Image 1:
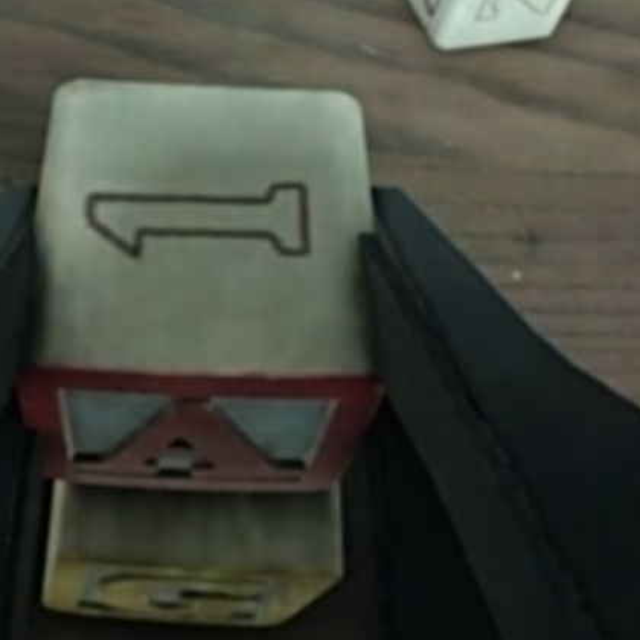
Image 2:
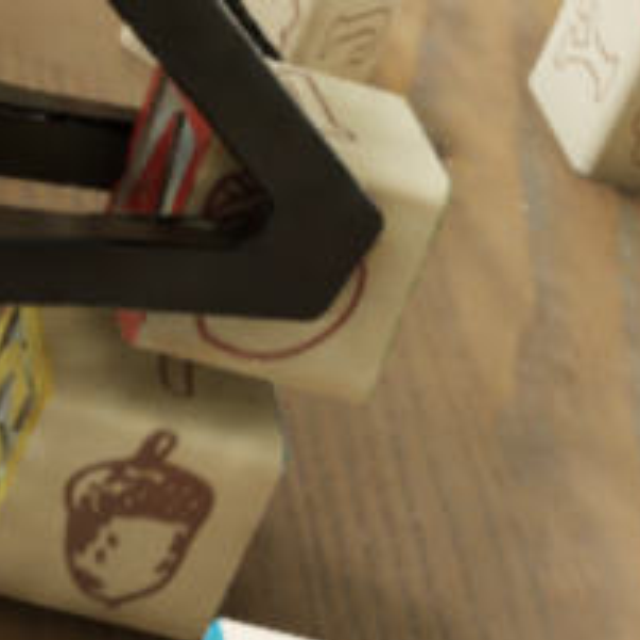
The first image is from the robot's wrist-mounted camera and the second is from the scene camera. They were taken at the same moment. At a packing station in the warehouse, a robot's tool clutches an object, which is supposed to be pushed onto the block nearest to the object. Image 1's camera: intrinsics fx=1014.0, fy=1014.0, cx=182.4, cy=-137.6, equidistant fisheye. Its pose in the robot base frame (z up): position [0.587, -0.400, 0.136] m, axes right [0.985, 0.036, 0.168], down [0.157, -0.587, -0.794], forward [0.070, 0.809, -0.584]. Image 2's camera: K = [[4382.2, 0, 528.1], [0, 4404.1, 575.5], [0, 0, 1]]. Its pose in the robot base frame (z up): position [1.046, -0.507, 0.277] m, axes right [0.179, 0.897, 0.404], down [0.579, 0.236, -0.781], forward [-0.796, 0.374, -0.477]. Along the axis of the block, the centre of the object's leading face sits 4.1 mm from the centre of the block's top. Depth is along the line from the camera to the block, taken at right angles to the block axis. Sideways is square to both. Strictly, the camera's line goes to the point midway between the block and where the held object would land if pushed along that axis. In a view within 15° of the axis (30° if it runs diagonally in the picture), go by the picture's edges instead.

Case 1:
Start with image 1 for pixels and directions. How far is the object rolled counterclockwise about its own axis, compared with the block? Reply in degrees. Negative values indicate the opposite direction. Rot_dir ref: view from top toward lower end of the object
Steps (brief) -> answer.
Across its lower end, its midline runs from (58, 354) to (323, 365)
Matched to the block, that would run from (58, 353) to (323, 365)
So it's rolled about 0°
Answer: 0
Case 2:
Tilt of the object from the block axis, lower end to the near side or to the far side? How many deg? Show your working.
Lower end at (191, 362)
30 mm back along its center line: (206, 217)
If it were straight, that would be at (252, 215)
The difference has a component of 17.9 px to the near side
At about 9.41 px/mm, that's 17.9 / 9.41 = 1.9 mm
Its top leans asin(1.9 / 30) = 4° that way, so its lower end points to the far side
Answer: 4 deg to the far side
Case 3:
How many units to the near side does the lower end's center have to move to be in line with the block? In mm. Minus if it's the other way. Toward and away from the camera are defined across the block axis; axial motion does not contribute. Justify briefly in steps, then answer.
Image 1: lower end at (191, 362), block at (209, 440)
Image 2: lower end at (226, 328), block at (158, 353)
Let g be the gap along the axis, d the offset away from image 1's camera, and s the offset to the right in image 1
s ≈ -5.5 mm
In image 1 it looks 6.8 mm out along the axis: 0.4 g + 0.91 d + 0.05 s = 6.8
In image 2 it looks 6.1 mm out along the axis: 0.88 g - 0.02 d - 0.47 s = 6.1
Solving: g = 4.1 mm, d = 6.0 mm
Answer: 6.0
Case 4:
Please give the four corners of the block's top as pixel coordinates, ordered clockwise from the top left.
(88, 305), (333, 330), (344, 576), (61, 558)
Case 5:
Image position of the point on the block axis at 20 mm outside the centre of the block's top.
(250, 365)
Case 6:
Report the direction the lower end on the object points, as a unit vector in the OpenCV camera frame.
[-0.04, 0.80, 0.60]
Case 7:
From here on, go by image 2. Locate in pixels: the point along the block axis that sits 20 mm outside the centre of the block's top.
(220, 215)
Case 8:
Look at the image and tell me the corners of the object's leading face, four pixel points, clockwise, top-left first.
(90, 248), (318, 308), (365, 411), (126, 350)
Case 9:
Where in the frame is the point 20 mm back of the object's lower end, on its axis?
(282, 180)
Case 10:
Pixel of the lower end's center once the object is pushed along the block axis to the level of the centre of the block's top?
(213, 356)
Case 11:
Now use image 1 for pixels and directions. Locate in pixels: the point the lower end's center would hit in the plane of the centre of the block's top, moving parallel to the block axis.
(185, 377)
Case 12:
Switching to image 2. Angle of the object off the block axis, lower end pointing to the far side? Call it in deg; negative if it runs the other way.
-7
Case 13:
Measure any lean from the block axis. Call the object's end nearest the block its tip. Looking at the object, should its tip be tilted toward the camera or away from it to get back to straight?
away
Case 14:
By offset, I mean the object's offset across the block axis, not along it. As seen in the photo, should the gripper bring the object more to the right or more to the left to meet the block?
It should bring it more to the left.
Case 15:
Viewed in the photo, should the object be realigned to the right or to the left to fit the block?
Left
